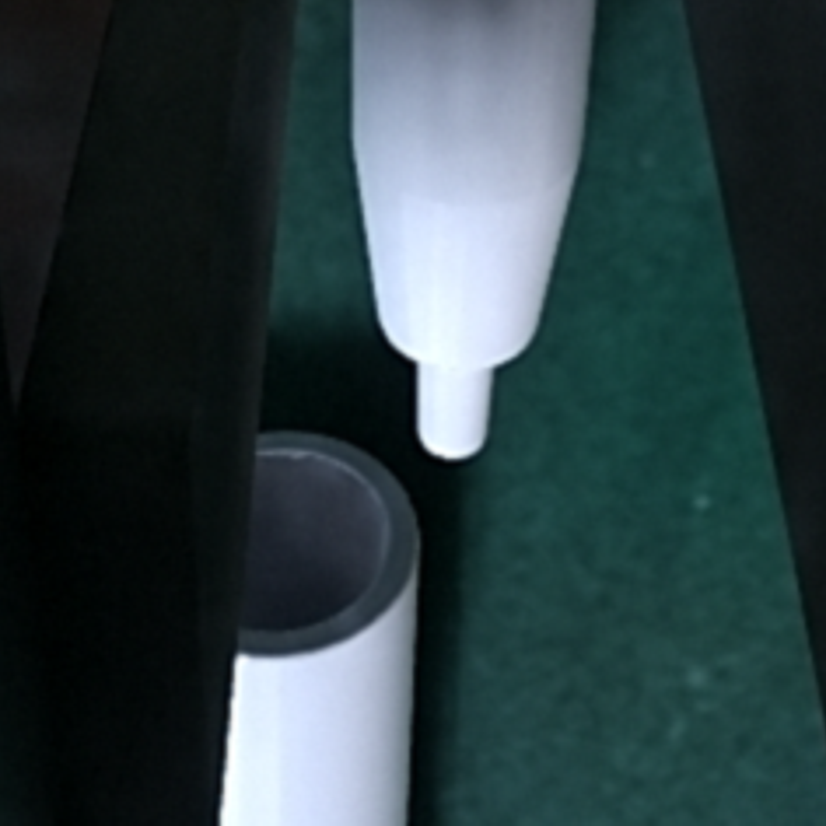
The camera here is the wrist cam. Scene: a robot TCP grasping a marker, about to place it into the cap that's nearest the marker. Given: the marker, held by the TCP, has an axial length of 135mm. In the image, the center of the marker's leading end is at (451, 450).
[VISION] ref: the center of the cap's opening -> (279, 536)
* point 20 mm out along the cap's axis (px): (274, 241)
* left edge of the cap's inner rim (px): (172, 537)
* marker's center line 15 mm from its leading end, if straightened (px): (461, 199)
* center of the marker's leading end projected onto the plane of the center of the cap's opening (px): (444, 636)
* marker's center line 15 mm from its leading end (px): (464, 189)
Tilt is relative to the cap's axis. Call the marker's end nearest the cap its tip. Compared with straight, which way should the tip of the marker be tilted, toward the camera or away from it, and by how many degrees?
Away from the camera, 2°
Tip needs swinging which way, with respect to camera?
Away from the camera.
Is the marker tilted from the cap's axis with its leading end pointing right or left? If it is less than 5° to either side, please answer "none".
none
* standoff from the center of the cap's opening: 12.7 mm
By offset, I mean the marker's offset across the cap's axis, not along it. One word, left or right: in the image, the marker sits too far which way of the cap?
right
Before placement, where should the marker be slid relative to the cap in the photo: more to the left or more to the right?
It should be slid more to the left.
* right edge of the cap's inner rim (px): (386, 536)
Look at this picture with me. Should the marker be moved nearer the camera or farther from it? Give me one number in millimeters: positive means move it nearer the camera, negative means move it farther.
-6.1 mm
